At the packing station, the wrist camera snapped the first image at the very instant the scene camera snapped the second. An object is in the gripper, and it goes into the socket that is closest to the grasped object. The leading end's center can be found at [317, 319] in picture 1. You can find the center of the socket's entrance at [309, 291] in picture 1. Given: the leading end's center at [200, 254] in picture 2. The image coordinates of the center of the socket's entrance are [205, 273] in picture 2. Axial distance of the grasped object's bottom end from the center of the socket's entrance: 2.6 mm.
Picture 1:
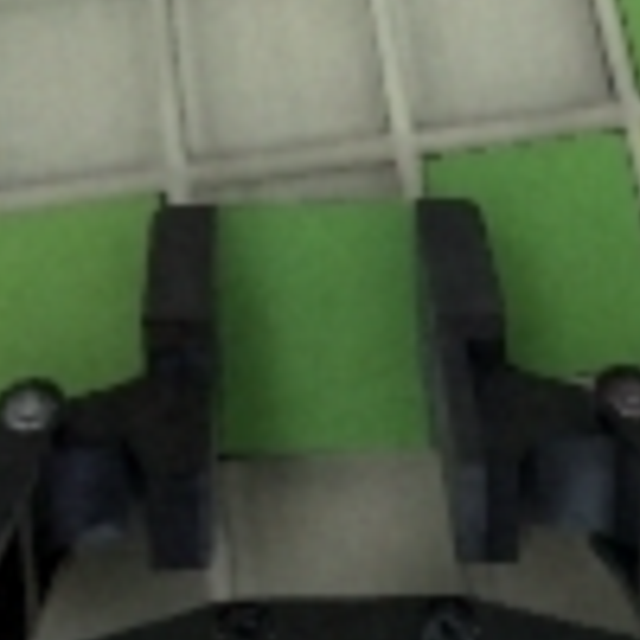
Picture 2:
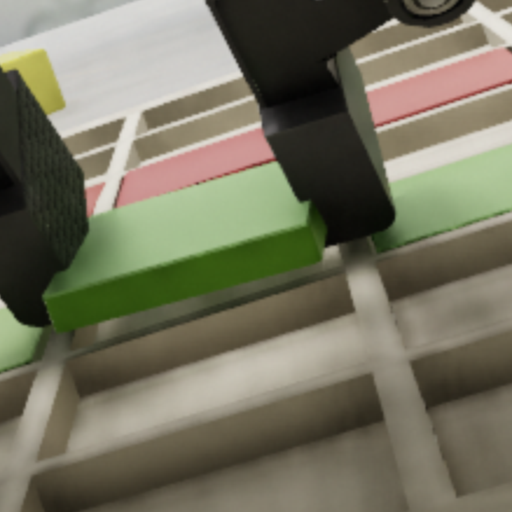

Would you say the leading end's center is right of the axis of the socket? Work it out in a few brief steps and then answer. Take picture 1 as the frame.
Leading end at [317, 319], socket at [309, 291]
Gap along the axis ≈ 2.6 mm
Pushed straight in, it lands at [317, 318]
Its miss has a component of 7.0 px right
Scale that way ≈ 8.22 px/mm
Offset = 7.0 / 8.22 = 0.9 mm
Final answer: Yes
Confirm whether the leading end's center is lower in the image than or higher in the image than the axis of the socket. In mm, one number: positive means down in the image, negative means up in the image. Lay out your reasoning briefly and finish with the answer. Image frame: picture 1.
Leading end at [317, 319], socket at [309, 291]
Gap along the axis ≈ 2.6 mm
Pushed straight in, it lands at [317, 318]
Its miss has a component of 27.7 px down in the image
Scale that way ≈ 9.25 px/mm
Offset = 27.7 / 9.25 = 3.0 mm
Final answer: +3.0
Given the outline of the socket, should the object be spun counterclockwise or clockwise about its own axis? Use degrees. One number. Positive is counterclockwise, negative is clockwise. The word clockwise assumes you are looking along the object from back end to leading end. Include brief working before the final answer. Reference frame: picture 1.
Across its leading end, its midline runs from [209, 321] to [425, 318]
Matched to the socket, that would run from [210, 335] to [423, 304]
So it's rolled about 7° clockwise
Final answer: +7
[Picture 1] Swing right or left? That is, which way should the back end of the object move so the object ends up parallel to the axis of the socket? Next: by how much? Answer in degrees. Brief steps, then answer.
Leading end at [317, 319]
10 mm back along its center line: [320, 329]
If it were straight, that would be at [318, 324]
The difference has a component of 1.3 px right
At about 8.87 px/mm, that's 1.3 / 8.87 = 0.1 mm
Its back end leans asin(0.1 / 10) = 1° that way, so its leading end points left
Final answer: Left, 1 degree
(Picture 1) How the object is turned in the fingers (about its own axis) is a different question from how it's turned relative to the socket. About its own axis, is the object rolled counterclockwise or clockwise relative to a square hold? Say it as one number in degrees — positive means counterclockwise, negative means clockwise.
0
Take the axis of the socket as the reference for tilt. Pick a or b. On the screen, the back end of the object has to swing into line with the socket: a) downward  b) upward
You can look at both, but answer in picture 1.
b
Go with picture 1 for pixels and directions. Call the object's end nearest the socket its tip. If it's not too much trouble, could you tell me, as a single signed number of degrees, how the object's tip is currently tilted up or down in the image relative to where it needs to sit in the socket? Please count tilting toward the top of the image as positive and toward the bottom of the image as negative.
+3°
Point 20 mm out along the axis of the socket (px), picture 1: [311, 297]
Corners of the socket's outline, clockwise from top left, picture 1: [188, 188], [397, 158], [438, 400], [214, 433]
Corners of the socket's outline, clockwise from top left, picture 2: [89, 280], [328, 203], [344, 264], [67, 352]
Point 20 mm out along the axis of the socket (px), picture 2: [135, 85]
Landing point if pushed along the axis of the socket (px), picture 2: [209, 279]
